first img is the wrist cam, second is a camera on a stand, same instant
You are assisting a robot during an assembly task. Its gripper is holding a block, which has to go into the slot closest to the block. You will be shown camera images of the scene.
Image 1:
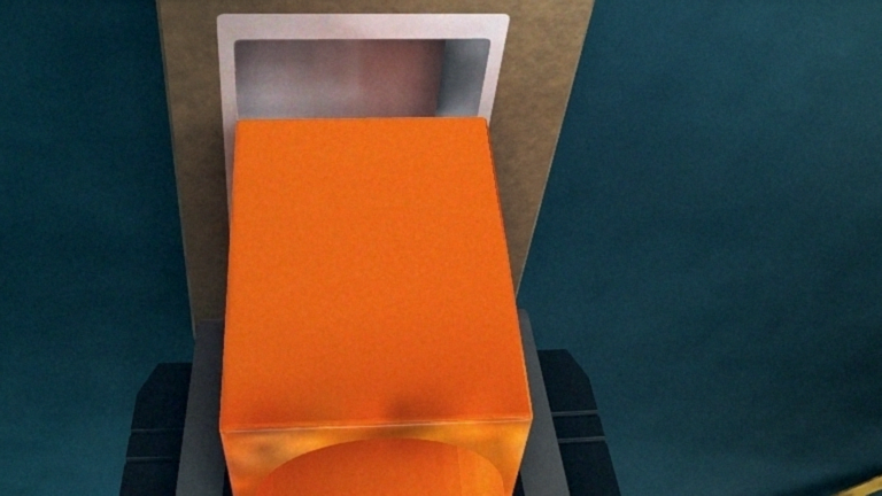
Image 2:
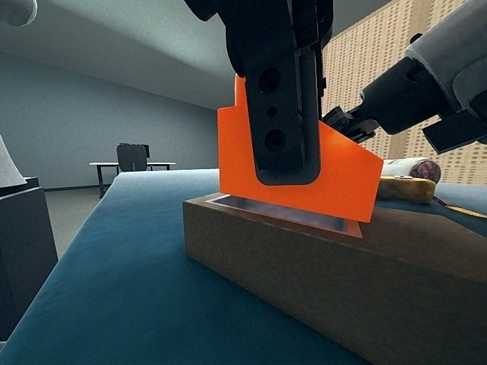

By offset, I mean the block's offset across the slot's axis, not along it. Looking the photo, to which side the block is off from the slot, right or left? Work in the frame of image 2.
Right

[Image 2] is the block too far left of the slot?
no

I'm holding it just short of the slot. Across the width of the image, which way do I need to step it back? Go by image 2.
To the left.

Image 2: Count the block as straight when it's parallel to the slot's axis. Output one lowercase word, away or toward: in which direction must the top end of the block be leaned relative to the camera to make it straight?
away

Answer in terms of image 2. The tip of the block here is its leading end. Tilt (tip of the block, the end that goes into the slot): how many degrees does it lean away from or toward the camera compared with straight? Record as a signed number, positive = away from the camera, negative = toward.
4°

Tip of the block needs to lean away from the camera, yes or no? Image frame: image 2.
No

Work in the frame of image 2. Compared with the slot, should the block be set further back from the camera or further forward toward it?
Further back

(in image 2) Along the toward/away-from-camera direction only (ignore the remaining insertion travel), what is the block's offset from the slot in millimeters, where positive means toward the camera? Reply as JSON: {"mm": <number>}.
{"mm": 0.8}

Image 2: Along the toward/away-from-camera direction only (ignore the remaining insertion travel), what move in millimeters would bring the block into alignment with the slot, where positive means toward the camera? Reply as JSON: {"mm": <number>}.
{"mm": -0.8}
